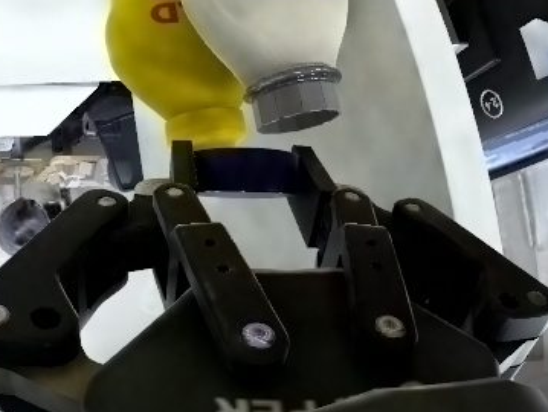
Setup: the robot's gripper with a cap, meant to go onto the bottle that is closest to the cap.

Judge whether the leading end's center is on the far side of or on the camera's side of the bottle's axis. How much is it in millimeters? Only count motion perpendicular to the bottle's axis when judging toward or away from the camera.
Unclear from this view: somewhere between 12.0 mm to the camera's side and 0.0 mm. A closer look or another angle would help.
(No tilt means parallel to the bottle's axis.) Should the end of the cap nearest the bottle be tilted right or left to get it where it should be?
left
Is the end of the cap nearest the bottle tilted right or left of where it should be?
right
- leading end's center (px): (242, 156)
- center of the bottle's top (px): (300, 122)
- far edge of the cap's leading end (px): (247, 163)
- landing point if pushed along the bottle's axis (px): (237, 130)
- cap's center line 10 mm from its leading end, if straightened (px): (247, 183)
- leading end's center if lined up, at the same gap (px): (305, 147)
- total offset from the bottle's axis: 25.9 mm
